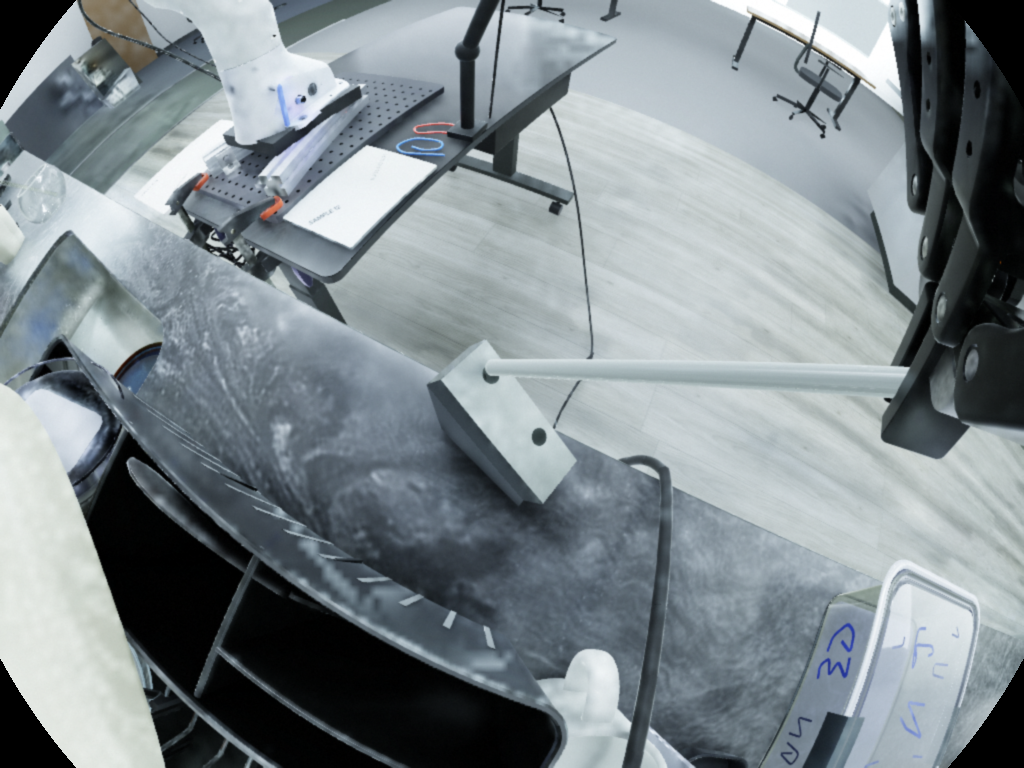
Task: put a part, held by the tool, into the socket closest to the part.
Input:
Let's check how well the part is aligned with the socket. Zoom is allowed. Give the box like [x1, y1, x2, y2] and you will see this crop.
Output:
[430, 320, 530, 420]
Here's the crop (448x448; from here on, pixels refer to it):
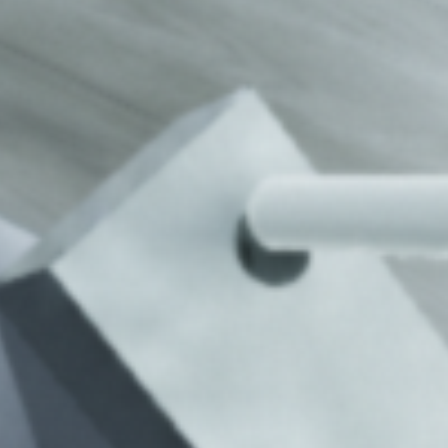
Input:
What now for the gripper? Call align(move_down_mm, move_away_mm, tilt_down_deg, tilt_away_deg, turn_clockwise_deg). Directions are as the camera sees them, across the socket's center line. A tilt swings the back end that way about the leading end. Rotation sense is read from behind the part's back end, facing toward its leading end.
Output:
align(3.0, 1.3, -11, -5, 0)
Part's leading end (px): (277, 212)
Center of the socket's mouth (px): (273, 243)
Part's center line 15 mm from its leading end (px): (367, 214)
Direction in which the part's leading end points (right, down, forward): [-0.64, -0.05, 0.77]
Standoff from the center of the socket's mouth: 4.7 mm
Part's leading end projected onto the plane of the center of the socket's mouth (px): (256, 219)
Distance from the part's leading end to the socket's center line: 3.3 mm
